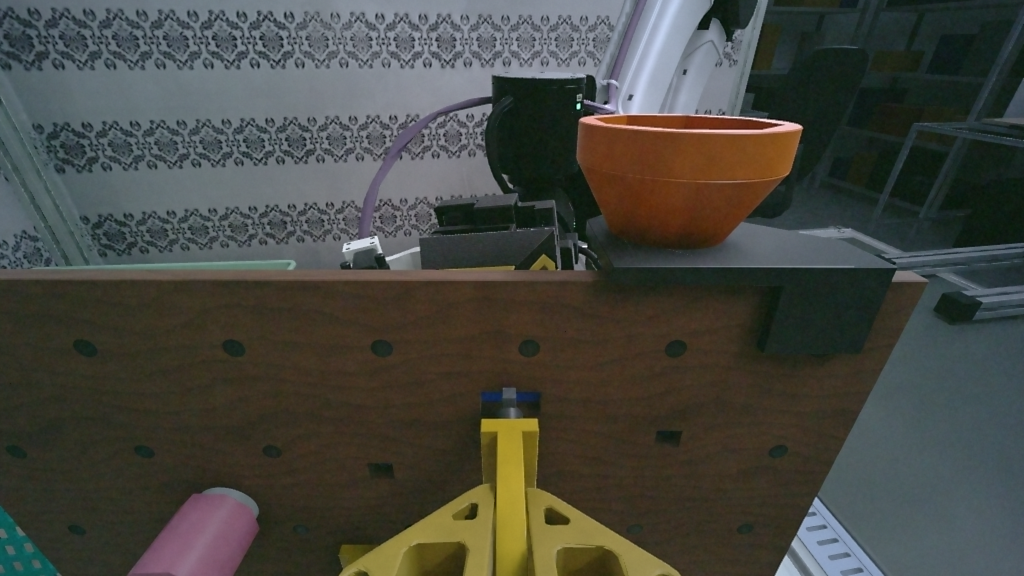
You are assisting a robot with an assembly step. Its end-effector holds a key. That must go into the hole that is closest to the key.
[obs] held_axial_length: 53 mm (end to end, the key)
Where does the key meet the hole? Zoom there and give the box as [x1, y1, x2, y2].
[380, 286, 670, 576]
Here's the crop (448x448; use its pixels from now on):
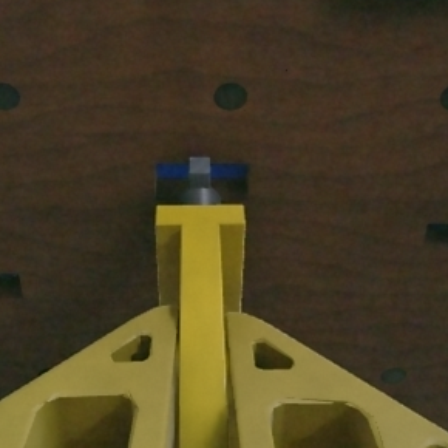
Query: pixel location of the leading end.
(199, 186)
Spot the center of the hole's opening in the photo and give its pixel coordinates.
(201, 182)
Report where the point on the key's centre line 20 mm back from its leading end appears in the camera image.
(200, 280)
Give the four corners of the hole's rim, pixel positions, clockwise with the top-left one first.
(154, 164), (249, 164), (247, 199), (155, 199)
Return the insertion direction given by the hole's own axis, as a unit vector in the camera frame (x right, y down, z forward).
[0.00, -0.47, 0.88]
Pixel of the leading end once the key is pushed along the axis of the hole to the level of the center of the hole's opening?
(199, 182)
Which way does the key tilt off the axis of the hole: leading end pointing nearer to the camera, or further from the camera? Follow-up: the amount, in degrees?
3° nearer
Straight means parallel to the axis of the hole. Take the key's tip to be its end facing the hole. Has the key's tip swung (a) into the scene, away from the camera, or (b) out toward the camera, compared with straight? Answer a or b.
b
